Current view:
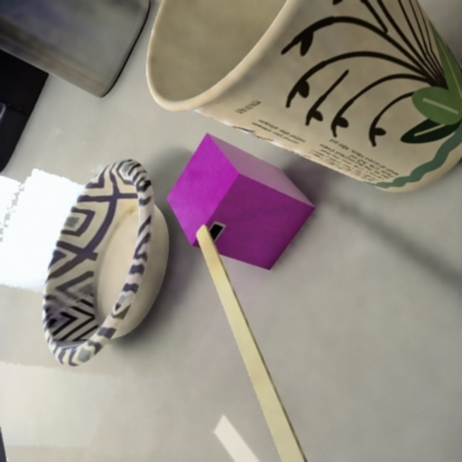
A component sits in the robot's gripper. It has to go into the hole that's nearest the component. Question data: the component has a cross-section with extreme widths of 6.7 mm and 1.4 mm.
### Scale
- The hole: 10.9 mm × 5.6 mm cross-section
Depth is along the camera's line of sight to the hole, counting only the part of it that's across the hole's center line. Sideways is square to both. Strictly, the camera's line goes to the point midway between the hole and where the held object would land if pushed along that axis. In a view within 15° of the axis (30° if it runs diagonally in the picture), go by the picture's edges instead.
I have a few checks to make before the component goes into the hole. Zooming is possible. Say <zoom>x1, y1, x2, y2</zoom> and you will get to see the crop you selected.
<zoom>150, 160, 250, 260</zoom>
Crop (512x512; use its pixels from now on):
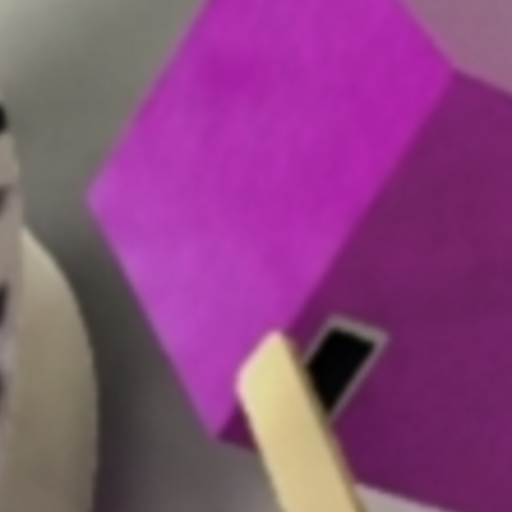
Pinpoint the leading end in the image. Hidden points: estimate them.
[261, 354]
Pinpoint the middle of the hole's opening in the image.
[324, 380]
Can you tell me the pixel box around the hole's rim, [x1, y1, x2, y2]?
[270, 326, 378, 433]
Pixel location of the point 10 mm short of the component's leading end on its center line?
[284, 412]
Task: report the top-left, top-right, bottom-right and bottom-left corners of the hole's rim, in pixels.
[331, 326], [378, 343], [317, 433], [270, 418]
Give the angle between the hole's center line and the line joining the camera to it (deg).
41
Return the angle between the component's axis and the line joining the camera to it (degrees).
33
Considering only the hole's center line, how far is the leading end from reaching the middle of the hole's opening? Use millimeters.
3 mm
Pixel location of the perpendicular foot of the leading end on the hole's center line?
[335, 399]
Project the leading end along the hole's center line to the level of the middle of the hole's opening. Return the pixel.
[250, 335]
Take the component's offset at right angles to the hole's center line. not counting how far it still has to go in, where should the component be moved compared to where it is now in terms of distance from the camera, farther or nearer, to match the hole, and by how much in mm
farther, 9 mm
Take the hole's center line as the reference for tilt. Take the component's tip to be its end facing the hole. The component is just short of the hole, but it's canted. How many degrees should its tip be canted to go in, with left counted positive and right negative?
+4°
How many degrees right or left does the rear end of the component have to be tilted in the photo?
4° right.
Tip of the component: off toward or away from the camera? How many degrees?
Away, 8°
